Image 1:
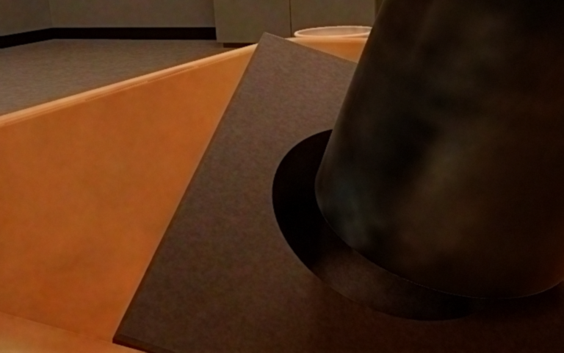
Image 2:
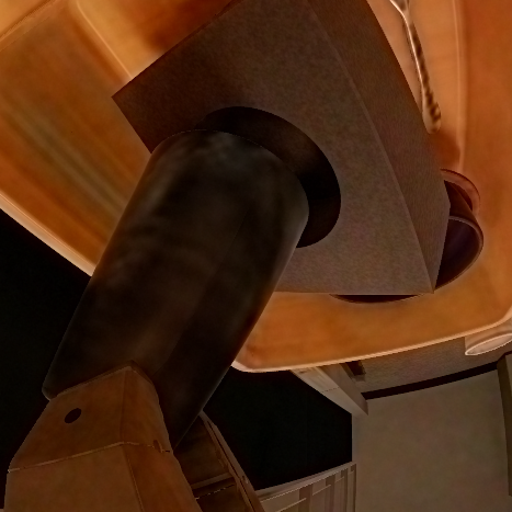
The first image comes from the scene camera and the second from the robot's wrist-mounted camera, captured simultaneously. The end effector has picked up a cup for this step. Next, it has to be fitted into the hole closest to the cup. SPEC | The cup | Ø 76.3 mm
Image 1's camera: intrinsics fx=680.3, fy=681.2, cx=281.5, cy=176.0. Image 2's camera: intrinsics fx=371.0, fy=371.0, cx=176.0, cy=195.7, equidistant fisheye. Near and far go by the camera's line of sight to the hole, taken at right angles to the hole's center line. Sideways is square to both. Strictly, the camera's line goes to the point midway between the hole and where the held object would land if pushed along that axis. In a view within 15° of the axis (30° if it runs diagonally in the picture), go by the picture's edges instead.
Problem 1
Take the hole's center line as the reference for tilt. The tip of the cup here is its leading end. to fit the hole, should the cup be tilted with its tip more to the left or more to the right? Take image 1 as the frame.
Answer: left

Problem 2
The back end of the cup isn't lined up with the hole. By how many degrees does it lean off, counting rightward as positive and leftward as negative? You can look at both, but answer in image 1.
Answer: -9°

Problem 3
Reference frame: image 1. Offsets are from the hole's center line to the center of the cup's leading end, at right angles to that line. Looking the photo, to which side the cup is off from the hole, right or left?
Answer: Right

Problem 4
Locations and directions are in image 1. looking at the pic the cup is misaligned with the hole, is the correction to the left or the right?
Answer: to the left

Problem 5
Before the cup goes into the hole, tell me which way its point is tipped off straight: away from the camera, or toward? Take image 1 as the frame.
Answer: Toward
